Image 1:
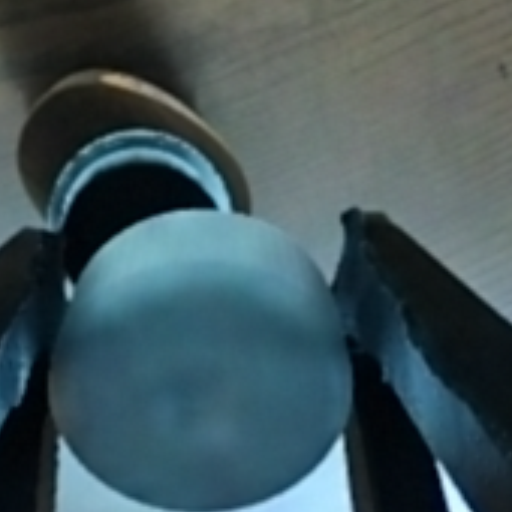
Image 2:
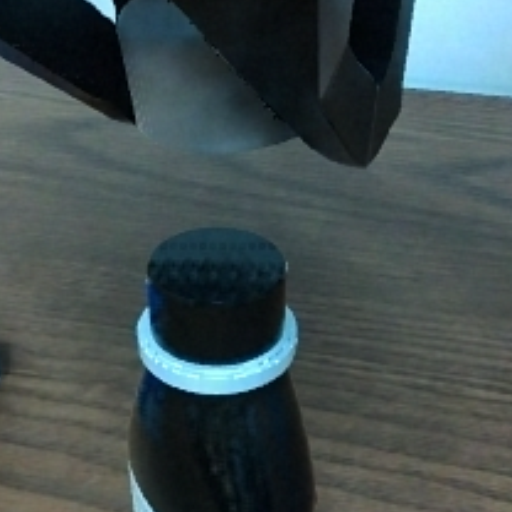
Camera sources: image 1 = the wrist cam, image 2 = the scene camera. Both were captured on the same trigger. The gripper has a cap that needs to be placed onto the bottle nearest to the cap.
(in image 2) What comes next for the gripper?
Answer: Tilt the cap's back end 8.4° right, pivoting on its leading end. Move the cap 3.4 mm left and 4.9 mm to the far side. Then guide it straight on.
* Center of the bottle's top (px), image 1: (142, 245)
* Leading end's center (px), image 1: (201, 334)
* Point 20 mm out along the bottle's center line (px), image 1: (148, 286)
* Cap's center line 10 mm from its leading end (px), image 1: (200, 377)
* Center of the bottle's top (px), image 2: (217, 262)
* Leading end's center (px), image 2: (237, 104)
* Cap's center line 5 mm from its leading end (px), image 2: (232, 72)
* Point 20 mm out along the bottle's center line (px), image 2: (215, 158)
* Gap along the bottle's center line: 31.4 mm
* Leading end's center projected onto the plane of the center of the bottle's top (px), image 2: (236, 278)
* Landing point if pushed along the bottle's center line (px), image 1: (180, 260)

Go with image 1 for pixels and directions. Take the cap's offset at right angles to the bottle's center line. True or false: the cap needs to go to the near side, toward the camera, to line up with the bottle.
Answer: True

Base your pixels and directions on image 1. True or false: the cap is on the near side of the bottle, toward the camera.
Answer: False
